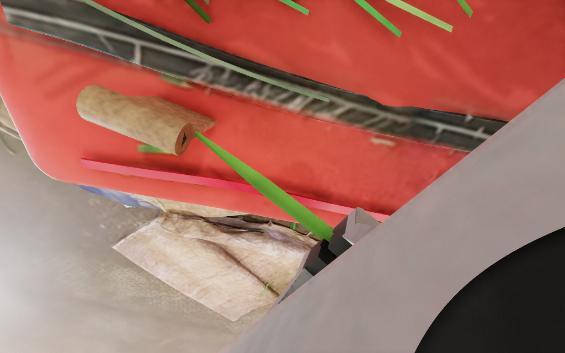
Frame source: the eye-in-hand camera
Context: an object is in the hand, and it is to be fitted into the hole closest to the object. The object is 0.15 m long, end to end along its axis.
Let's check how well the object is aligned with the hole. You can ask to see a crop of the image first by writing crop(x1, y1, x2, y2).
crop(150, 70, 250, 170)
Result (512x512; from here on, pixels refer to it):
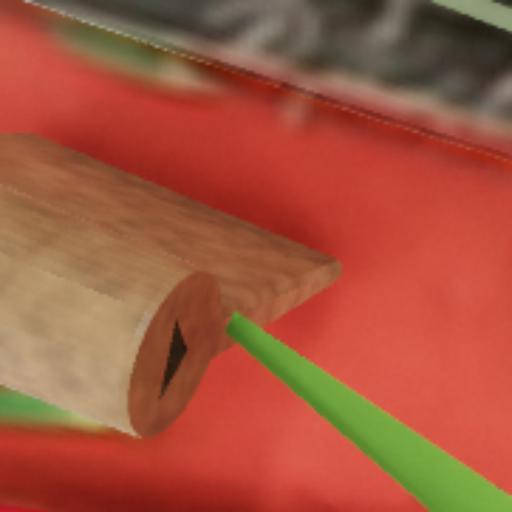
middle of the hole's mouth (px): [177, 355]
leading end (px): [231, 320]
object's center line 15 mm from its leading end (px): [376, 430]
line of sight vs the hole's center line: 69°
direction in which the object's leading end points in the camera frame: [-0.80, -0.61, -0.01]
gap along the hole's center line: 0.35 cm
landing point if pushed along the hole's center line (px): [190, 304]
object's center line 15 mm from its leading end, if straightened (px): [404, 391]
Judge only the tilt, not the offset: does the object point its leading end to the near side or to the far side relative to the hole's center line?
far side
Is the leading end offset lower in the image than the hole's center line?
no
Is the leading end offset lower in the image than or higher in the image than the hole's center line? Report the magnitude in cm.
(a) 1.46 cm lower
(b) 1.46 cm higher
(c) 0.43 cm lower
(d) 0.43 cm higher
d
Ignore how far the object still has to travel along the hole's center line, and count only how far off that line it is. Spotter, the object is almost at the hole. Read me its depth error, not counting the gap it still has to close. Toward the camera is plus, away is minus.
+1.5 mm
